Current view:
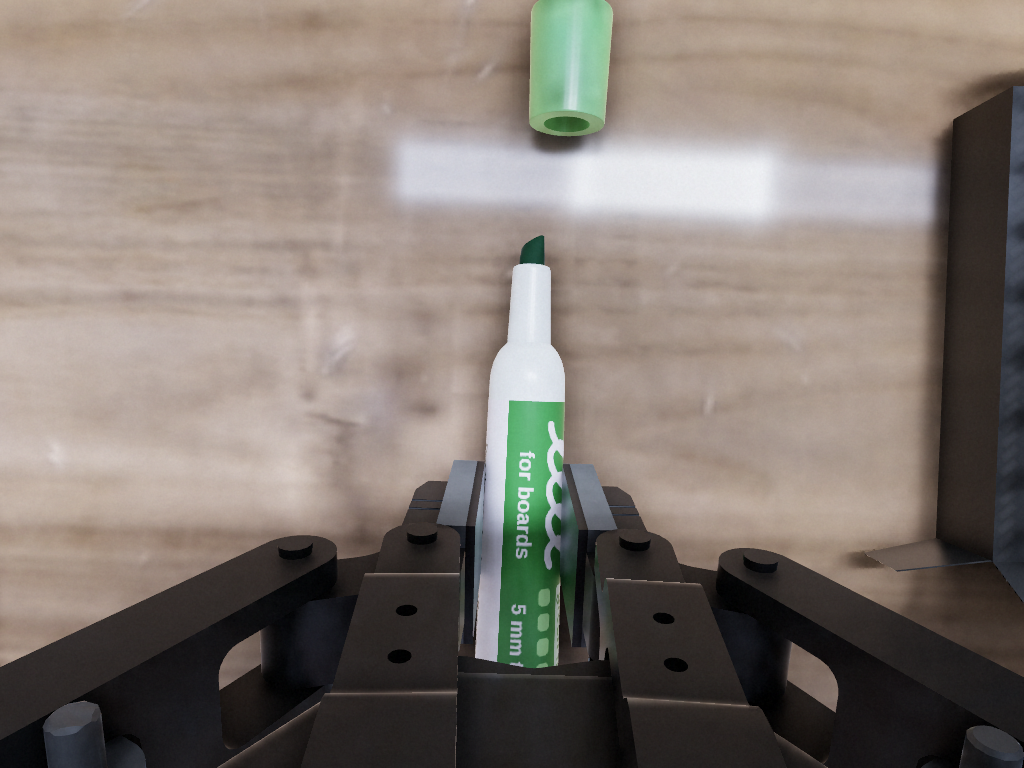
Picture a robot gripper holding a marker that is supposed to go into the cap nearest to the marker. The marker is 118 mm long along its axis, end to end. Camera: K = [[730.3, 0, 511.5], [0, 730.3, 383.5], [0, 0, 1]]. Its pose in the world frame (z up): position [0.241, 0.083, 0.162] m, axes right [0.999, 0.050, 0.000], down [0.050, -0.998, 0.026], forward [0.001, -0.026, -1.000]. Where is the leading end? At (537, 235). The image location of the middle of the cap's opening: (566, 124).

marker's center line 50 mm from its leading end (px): (527, 470)
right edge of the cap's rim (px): (589, 125)
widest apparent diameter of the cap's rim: 46 px
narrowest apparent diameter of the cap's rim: 15 px
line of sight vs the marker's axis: 78 deg
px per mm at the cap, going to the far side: 1.6
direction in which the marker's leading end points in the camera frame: [0.04, -1.00, 0.01]
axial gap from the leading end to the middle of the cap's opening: 22.8 mm
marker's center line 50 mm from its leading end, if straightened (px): (526, 469)
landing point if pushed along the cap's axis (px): (542, 127)

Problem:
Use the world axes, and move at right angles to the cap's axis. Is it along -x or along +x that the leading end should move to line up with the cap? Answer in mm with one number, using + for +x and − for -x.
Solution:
5.0

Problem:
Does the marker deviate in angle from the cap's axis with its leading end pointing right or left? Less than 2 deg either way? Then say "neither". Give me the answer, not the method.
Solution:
neither

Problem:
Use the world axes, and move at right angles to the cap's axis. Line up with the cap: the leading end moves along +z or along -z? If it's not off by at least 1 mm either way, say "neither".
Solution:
+z

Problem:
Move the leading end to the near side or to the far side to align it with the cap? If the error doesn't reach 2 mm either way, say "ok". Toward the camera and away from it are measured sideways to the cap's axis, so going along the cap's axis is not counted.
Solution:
near side

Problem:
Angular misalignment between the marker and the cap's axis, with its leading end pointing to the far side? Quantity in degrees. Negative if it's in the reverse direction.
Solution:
2

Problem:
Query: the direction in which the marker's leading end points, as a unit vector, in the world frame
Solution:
[-0.01, 1.00, -0.03]

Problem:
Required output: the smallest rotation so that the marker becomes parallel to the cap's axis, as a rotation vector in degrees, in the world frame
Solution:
[2, 0, 0]

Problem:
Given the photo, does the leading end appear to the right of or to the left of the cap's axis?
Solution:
left

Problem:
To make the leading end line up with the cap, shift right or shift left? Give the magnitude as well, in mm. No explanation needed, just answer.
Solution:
right, 5.2 mm
